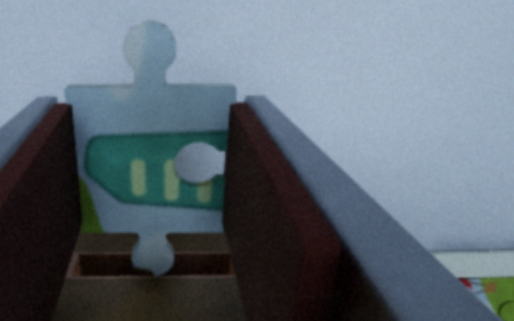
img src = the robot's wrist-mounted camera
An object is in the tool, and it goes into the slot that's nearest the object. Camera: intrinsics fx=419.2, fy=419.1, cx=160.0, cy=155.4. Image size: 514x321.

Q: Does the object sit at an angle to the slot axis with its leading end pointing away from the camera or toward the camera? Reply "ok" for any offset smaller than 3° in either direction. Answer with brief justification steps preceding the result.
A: If it were straight, the object would be seen about 49° from end-on
It's seen about 51° from end-on
Its back end leans 51 - 49 = 2° away from the camera, so its leading end points toward the camera
=> ok
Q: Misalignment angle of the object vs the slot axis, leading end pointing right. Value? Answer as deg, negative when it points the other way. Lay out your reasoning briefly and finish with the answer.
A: Leading end at (153, 273)
30 mm back along its center line: (151, 134)
If it were straight, that would be at (149, 136)
The difference has a component of 2.0 px right
At about 5.77 px/mm, that's 2.0 / 5.77 = 0.3 mm
Its back end leans asin(0.3 / 30) = 1° that way, so its leading end points left
=> -1
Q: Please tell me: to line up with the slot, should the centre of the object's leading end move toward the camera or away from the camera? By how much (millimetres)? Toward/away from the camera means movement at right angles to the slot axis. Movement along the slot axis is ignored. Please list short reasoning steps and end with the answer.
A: Leading end at (153, 273), slot at (153, 264)
Gap along the axis ≈ 0.6 mm
Pushed straight in, it lands at (153, 275)
Its miss has a component of 10.6 px toward the camera
Scale that way ≈ 3.26 px/mm
Offset = 10.6 / 3.26 = 3.3 mm
=> Away, 3.3 mm
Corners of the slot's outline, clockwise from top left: (78, 254), (231, 253), (235, 275), (71, 276)
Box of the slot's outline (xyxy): [71, 253, 235, 276]
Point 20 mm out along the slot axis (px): (151, 181)
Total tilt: 2°
